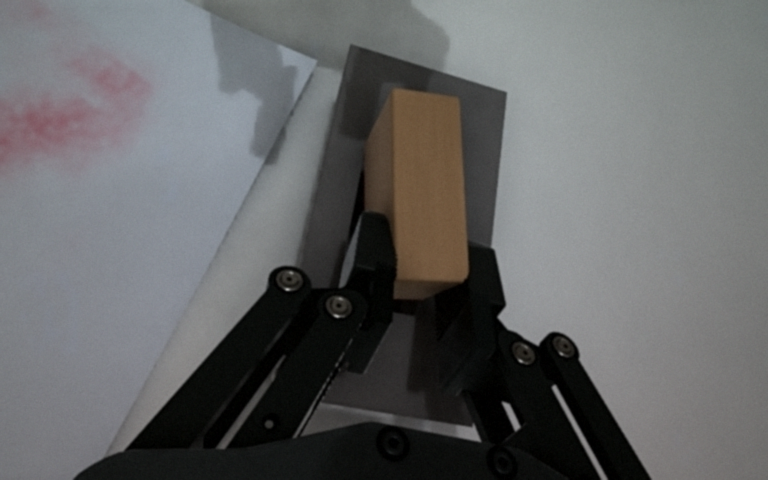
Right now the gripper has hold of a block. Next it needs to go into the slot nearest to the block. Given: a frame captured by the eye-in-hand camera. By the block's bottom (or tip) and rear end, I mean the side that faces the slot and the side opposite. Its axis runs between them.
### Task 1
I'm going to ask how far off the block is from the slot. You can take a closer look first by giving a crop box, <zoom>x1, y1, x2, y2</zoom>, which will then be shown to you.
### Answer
<zoom>290, 120, 620, 450</zoom>
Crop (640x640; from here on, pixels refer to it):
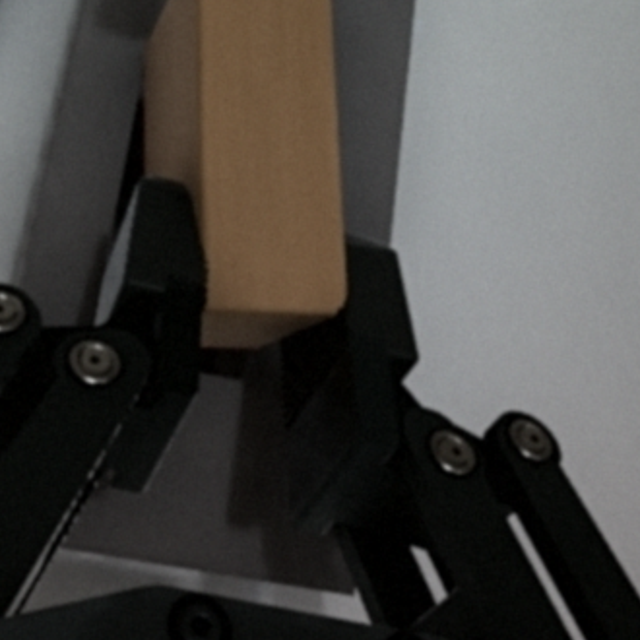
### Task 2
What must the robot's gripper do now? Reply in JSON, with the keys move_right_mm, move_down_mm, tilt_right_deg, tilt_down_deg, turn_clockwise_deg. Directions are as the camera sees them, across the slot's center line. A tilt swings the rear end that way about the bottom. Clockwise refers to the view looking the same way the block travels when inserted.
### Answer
{"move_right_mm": -0.5, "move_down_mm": 0.3, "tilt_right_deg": -1, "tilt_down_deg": 0, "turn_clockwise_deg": 10}
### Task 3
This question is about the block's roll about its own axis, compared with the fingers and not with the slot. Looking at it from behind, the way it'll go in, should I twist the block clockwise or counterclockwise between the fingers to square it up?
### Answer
clockwise
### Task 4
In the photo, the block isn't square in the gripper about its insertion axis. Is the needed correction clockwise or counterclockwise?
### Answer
Clockwise
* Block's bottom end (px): (200, 192)
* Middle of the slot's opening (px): (195, 196)
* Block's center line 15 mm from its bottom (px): (232, 159)
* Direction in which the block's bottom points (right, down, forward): [-0.25, 0.25, 0.94]
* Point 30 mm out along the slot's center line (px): (260, 121)
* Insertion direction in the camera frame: [-0.23, 0.25, 0.94]
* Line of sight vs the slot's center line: 22 degrees
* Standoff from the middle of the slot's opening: 1.2 mm
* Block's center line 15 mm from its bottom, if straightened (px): (230, 158)
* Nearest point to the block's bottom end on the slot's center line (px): (197, 194)
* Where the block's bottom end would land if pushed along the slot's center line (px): (198, 195)
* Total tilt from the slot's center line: 1 degree
